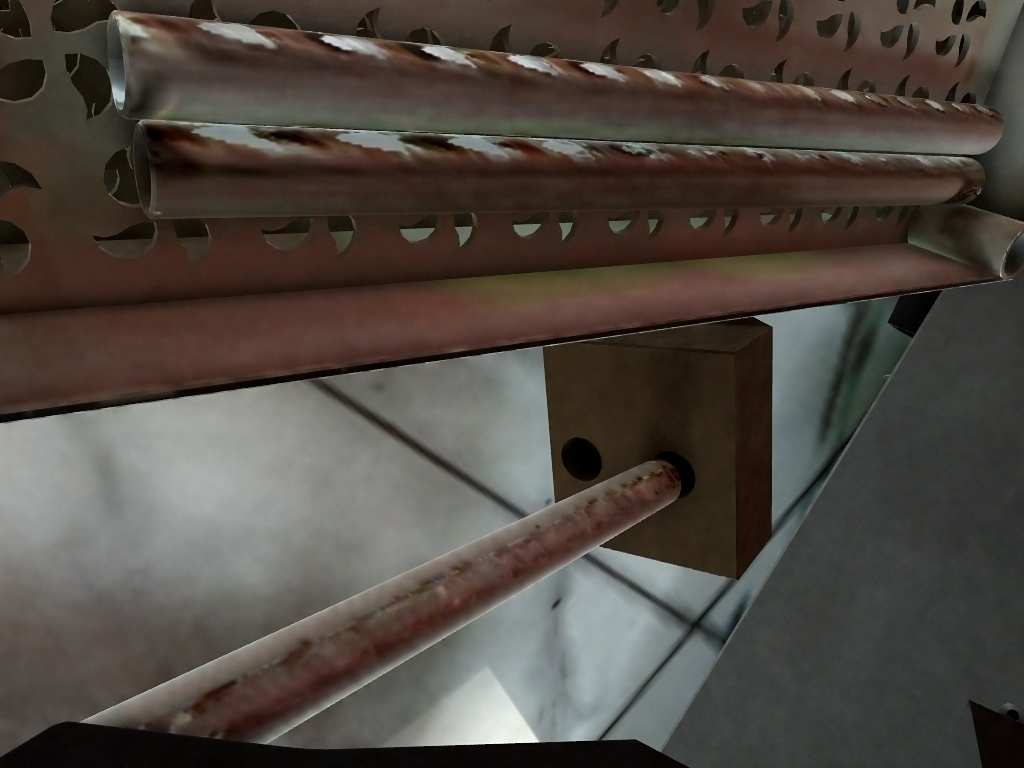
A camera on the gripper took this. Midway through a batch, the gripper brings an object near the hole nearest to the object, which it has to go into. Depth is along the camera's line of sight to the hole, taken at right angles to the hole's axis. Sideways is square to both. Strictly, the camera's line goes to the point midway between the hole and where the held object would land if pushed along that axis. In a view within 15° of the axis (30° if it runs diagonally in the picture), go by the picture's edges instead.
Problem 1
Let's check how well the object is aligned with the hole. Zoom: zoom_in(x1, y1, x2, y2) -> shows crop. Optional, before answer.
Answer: zoom_in(570, 430, 720, 580)
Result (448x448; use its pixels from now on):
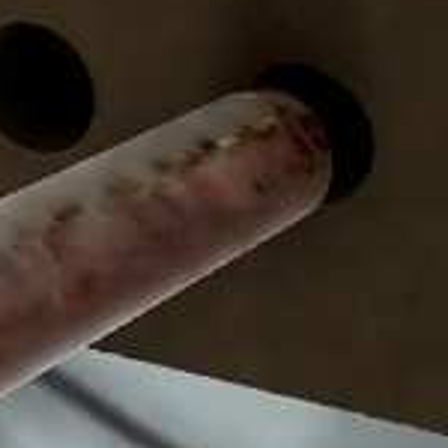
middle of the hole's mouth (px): (302, 134)
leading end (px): (268, 154)
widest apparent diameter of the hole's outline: 154 px
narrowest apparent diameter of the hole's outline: 124 px
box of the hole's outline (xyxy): [234, 63, 373, 204]
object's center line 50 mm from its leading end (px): (41, 273)
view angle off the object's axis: 28°
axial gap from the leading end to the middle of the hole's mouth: 2.6 mm
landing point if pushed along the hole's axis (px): (278, 145)

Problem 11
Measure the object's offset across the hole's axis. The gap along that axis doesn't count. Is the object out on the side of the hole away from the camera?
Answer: Yes

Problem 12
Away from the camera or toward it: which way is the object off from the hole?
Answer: away

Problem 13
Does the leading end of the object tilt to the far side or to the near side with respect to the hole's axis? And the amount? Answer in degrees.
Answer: far side, 8°

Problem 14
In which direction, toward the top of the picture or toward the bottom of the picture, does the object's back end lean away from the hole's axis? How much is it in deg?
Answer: up, 6°
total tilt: 10°
